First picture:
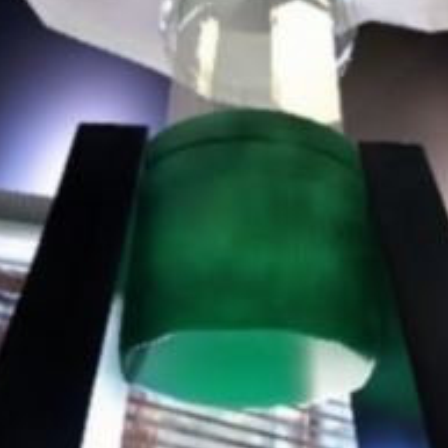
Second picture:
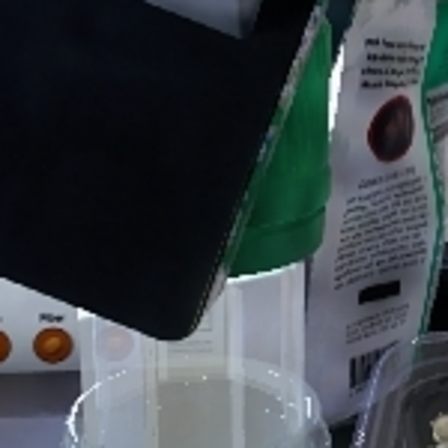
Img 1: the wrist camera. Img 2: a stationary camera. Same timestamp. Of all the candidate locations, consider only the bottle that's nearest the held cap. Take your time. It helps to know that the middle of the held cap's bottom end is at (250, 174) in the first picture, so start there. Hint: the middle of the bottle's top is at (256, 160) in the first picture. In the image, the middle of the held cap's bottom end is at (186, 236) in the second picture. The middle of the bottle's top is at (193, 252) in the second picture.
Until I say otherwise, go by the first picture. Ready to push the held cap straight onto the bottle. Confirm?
Yes. It's lined up and straight, so guide it straight on.
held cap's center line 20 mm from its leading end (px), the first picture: (246, 365)
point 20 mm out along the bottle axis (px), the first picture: (254, 348)
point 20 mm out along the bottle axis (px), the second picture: (188, 31)
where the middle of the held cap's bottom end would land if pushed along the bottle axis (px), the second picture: (186, 250)
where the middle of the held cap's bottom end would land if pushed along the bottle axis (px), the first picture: (250, 164)

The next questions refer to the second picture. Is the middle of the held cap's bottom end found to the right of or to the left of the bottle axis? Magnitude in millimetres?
left, 0.6 mm
